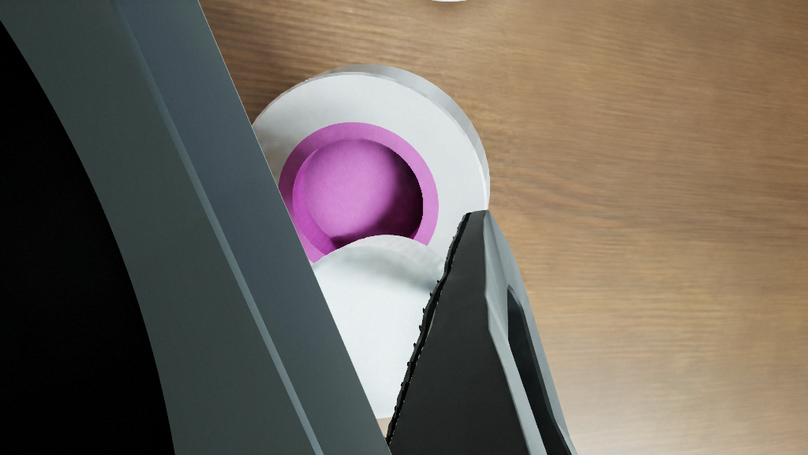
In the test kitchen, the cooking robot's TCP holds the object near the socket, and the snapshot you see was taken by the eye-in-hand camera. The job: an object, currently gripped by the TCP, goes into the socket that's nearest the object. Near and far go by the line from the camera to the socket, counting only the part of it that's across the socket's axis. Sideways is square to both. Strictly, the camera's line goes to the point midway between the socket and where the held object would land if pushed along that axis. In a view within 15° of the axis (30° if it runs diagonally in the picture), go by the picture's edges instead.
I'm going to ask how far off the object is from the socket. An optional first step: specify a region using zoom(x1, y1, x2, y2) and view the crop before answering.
zoom(200, 60, 590, 450)
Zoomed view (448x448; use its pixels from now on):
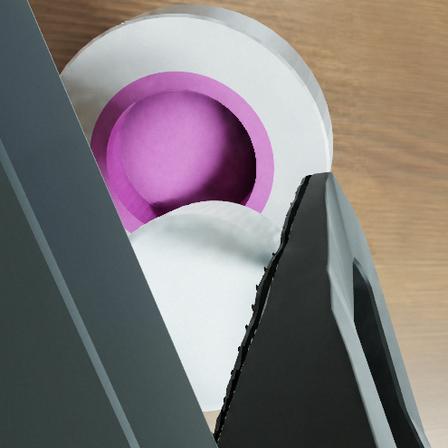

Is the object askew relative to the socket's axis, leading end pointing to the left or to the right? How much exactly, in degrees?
10° right

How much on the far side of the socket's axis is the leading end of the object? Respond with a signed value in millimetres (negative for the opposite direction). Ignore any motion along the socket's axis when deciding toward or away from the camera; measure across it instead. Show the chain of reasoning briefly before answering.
Leading end at [216, 291], socket at [180, 164]
Gap along the axis ≈ 35.1 mm
Pushed straight in, it lands at [246, 215]
Its miss has a component of 12.7 px further from the camera
Scale that way ≈ 4.58 px/mm
Offset = 12.7 / 4.58 = 2.8 mm
=> +2.8

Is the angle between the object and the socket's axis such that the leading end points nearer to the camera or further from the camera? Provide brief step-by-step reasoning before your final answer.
Leading end at [216, 291]
10 mm back along its center line: [201, 305]
If it were straight, that would be at [205, 320]
The difference has a component of 10.0 px nearer to the camera
At about 5.78 px/mm, that's 10.0 / 5.78 = 1.7 mm
Its tail end leans asin(1.7 / 10) = 10° that way, so its leading end points further from the camera
=> further
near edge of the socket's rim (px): [214, 99]
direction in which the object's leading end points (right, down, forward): [0.22, -0.10, 0.97]
